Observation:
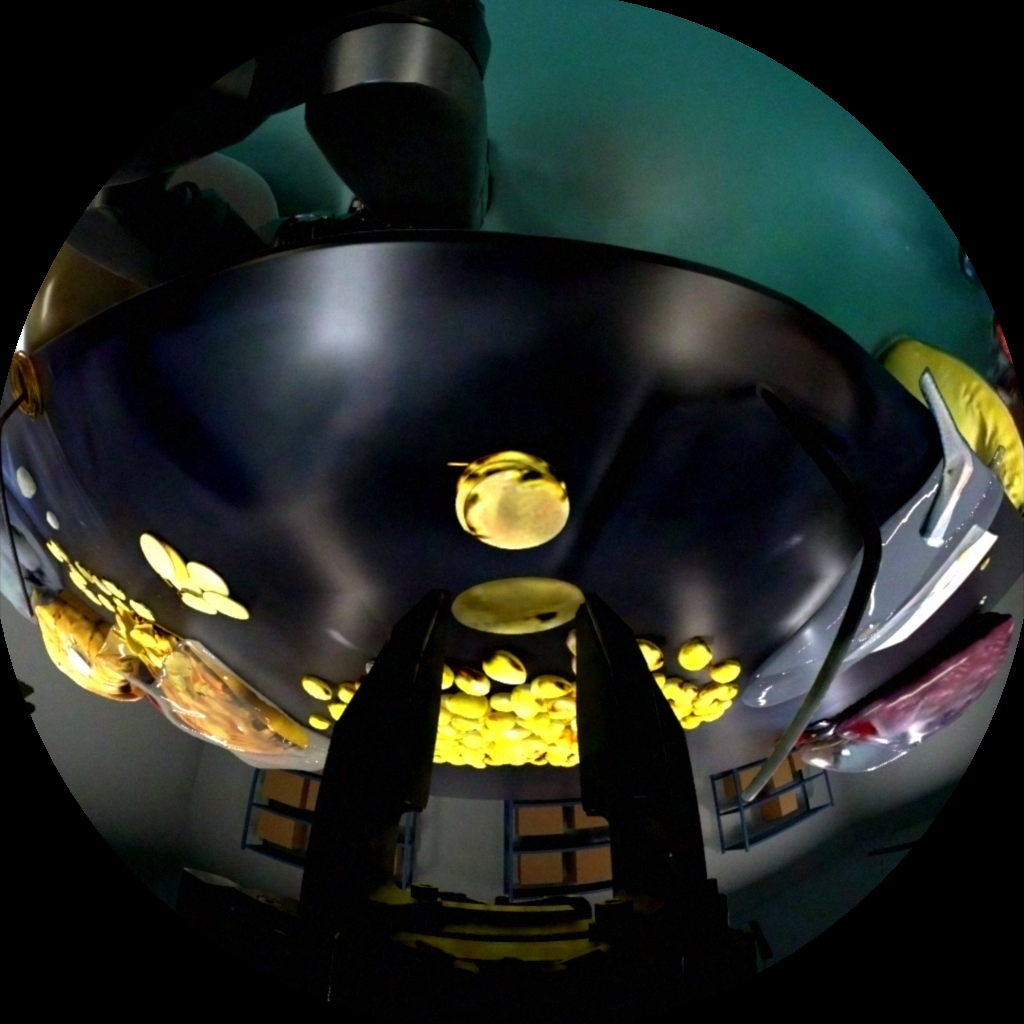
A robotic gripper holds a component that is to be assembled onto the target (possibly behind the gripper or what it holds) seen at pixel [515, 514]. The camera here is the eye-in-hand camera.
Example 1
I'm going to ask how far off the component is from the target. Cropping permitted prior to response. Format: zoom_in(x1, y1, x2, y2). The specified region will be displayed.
zoom_in(370, 470, 650, 750)
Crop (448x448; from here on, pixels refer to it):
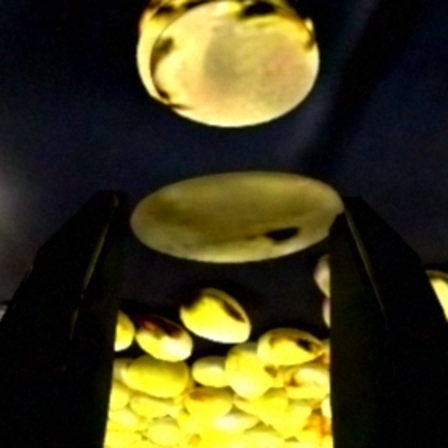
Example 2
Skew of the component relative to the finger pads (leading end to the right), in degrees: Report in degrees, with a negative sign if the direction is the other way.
-6
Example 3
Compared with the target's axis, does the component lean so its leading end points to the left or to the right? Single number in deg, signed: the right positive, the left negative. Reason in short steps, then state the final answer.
Leading end at (236, 212)
10 mm back along its center line: (241, 272)
If it were straight, that would be at (237, 267)
The difference has a component of 3.7 px to the right
At about 6.78 px/mm, that's 3.7 / 6.78 = 0.5 mm
Its rear end leans asin(0.5 / 10) = 3° that way, so its leading end points to the left
=> -3
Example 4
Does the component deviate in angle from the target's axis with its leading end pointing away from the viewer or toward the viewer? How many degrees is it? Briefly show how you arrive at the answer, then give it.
If it were straight, the component would be seen about 56° from end-on
It's seen about 67° from end-on
Its rear end leans 67 - 56 = 11° away from the viewer, so its leading end points toward the viewer
=> 11° toward
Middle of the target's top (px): (232, 71)
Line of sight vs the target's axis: 42°
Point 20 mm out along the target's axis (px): (233, 149)
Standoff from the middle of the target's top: 33.4 mm
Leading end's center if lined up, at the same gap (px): (234, 213)
